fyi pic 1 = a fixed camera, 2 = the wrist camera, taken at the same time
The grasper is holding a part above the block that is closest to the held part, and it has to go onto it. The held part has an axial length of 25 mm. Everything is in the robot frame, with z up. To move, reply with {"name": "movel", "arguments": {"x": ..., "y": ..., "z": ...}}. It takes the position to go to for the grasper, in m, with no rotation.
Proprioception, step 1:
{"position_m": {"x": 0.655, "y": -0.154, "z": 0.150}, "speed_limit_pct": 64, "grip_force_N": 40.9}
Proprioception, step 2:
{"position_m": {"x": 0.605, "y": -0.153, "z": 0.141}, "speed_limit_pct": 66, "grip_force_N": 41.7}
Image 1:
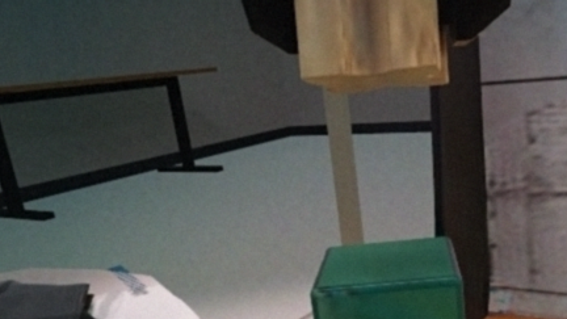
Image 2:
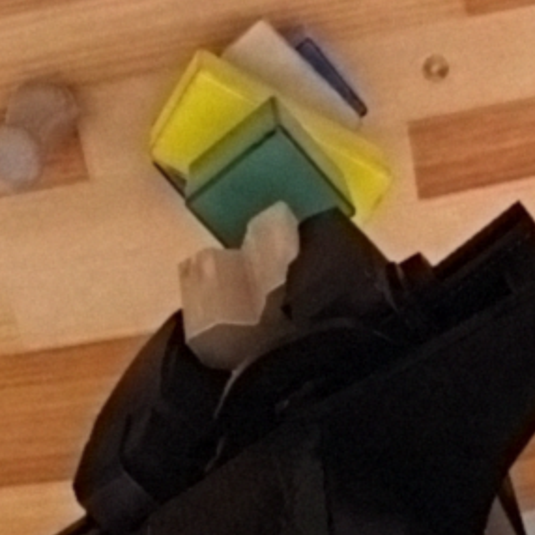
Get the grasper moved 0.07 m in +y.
{"name": "movel", "arguments": {"x": 0.605, "y": -0.083, "z": 0.141}}
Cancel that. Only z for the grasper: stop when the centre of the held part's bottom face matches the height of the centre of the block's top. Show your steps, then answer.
Now at {"x": 0.605, "y": -0.153, "z": 0.141}
Move by {"x": 0.000, "y": 0.000, "z": -0.037}
x: 0.605 + 0.000 = 0.605
y: -0.153 + 0.000 = -0.153
z: 0.141 - 0.037 = 0.104
=> {"name": "movel", "arguments": {"x": 0.605, "y": -0.153, "z": 0.104}}
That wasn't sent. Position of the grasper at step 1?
{"x": 0.655, "y": -0.154, "z": 0.150}
